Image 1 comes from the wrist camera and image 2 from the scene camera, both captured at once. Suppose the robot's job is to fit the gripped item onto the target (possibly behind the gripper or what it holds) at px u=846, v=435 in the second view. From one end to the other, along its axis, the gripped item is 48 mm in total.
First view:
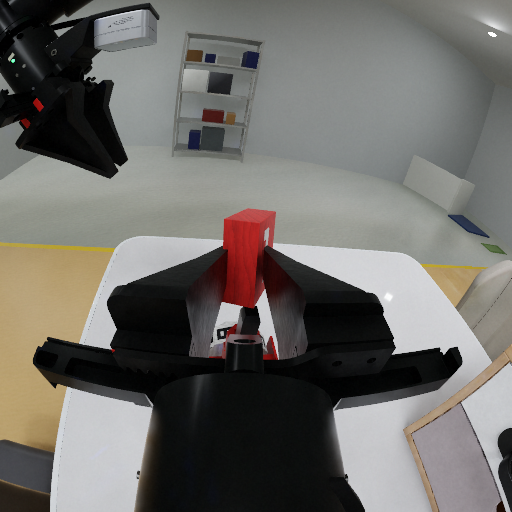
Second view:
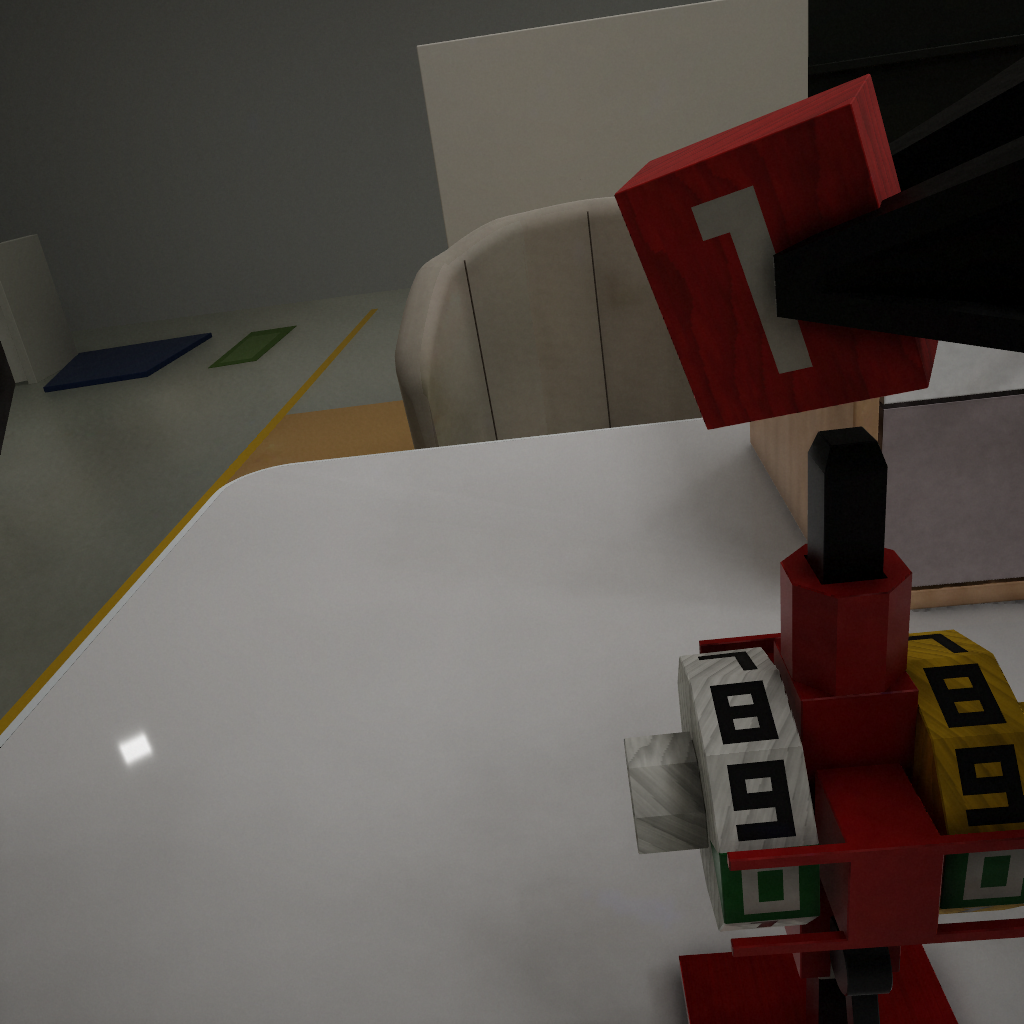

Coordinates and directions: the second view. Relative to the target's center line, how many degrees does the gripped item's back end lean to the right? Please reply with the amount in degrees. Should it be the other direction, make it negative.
-16
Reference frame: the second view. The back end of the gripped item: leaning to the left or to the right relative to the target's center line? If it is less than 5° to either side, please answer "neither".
Left
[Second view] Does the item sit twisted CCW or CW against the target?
It sits twisted 23° CW.
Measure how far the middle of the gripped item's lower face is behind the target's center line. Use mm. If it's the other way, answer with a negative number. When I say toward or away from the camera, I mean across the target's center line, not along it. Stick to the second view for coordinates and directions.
-5.2
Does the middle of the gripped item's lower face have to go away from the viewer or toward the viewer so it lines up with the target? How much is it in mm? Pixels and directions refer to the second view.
5.2 mm away
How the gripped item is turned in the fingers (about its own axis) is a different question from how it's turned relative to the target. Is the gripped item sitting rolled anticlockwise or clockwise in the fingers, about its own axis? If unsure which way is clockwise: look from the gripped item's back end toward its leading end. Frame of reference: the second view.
Clockwise
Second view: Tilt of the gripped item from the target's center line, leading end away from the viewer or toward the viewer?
Away
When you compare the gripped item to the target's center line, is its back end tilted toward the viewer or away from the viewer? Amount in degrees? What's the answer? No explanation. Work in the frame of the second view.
8° toward
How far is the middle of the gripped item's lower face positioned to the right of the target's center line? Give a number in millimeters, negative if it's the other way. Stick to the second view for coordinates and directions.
-4.9
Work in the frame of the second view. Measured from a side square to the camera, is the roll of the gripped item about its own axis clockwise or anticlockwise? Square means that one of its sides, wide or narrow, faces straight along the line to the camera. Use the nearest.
Clockwise
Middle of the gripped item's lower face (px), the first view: [247, 290]
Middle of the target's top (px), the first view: [251, 310]
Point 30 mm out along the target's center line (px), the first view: [260, 275]
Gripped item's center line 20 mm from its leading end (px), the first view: [249, 260]
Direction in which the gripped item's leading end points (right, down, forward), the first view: [-0.07, 0.94, 0.33]
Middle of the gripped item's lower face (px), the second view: [819, 386]
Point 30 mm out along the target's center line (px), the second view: [849, 281]
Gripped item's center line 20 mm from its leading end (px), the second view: [787, 289]
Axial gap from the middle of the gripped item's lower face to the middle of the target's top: 11.9 mm
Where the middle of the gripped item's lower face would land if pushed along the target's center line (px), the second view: [819, 445]
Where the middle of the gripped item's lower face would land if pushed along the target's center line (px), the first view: [245, 303]
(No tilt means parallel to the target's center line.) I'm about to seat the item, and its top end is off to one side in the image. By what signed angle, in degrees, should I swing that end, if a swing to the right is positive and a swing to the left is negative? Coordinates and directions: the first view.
8°
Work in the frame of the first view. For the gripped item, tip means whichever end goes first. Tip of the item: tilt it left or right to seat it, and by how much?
Left by 8°
